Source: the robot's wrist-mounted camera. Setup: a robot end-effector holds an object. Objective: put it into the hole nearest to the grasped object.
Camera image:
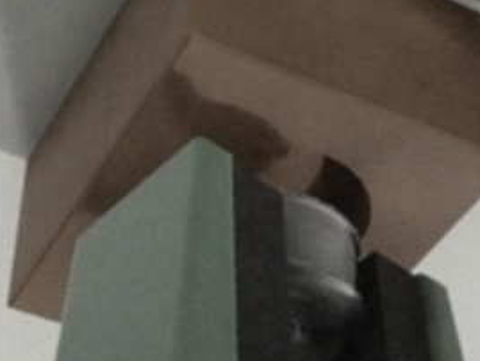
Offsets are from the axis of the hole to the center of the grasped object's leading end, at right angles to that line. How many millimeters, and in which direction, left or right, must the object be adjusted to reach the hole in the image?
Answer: 1 mm, right
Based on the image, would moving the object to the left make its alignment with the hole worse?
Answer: Yes
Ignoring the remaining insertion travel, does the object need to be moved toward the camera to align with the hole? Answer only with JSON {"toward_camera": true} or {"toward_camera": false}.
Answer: {"toward_camera": false}
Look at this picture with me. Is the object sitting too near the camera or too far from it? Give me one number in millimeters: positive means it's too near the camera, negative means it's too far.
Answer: +4 mm
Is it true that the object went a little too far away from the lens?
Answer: No
